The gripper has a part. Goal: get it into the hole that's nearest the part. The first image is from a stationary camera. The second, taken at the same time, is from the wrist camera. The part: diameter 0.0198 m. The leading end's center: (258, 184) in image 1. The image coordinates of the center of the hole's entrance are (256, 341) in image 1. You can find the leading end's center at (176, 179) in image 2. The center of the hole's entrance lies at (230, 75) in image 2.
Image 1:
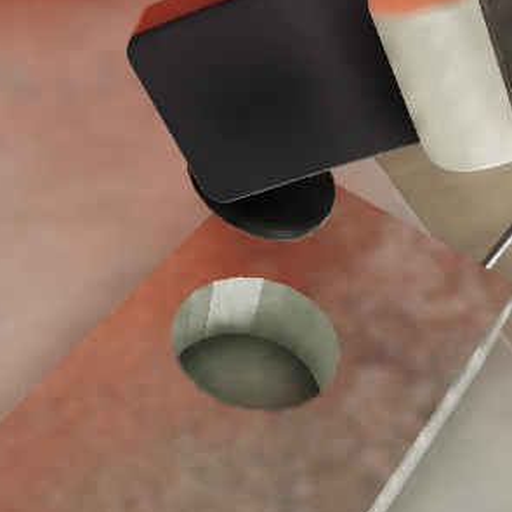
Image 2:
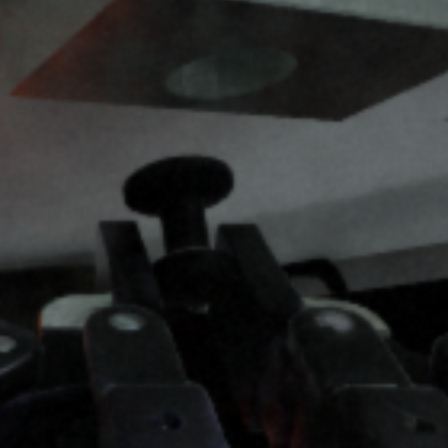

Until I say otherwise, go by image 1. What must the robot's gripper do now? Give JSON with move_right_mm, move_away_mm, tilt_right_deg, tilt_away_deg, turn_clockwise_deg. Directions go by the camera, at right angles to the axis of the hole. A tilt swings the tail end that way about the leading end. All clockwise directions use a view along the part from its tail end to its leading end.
{"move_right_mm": 4.2, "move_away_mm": -11.2, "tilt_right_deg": -12, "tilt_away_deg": -1, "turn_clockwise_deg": 0}
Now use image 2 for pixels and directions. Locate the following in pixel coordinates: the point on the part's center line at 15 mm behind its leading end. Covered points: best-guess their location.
(189, 256)
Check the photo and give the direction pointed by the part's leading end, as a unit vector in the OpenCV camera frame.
[-0.08, -0.92, 0.39]
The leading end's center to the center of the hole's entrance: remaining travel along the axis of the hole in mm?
17.6 mm
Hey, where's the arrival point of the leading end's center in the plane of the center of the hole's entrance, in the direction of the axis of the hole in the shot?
(165, 87)
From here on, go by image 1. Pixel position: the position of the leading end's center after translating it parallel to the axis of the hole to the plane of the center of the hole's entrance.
(239, 276)
